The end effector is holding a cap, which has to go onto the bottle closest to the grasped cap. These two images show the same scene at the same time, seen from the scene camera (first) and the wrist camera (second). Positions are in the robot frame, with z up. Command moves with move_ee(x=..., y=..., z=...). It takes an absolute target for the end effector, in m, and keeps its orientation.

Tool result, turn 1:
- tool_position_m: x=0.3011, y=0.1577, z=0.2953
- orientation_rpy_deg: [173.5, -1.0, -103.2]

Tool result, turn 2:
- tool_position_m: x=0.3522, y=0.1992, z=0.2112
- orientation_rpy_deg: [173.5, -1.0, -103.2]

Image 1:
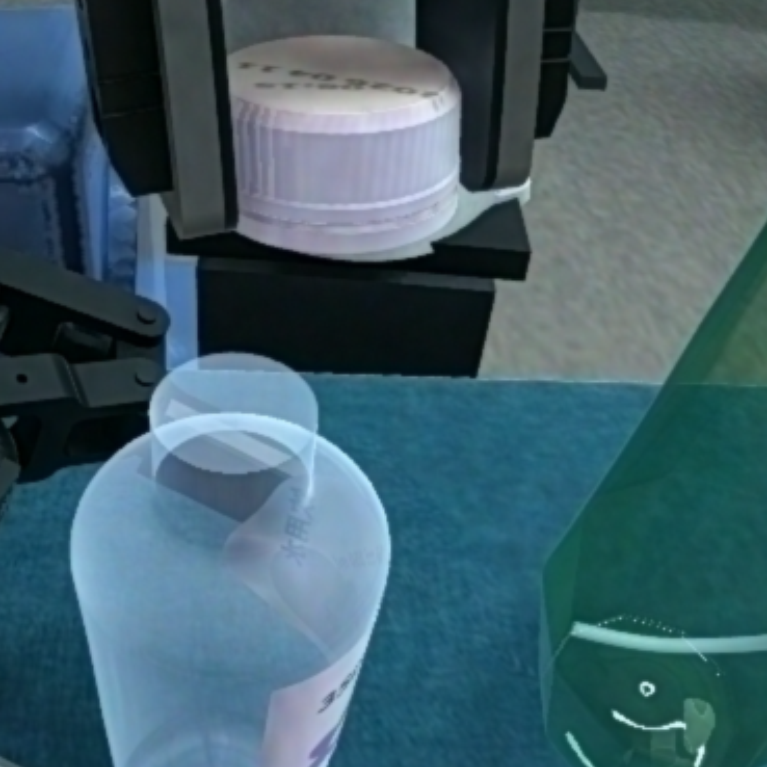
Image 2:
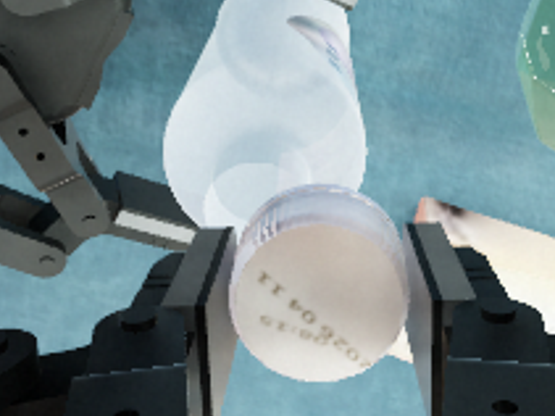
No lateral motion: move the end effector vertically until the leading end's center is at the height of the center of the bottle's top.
move_ee(x=0.3522, y=0.1992, z=0.1783)
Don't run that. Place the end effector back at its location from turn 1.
move_ee(x=0.3011, y=0.1577, z=0.2953)
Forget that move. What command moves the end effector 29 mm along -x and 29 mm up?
move_ee(x=0.3232, y=0.1992, z=0.2402)
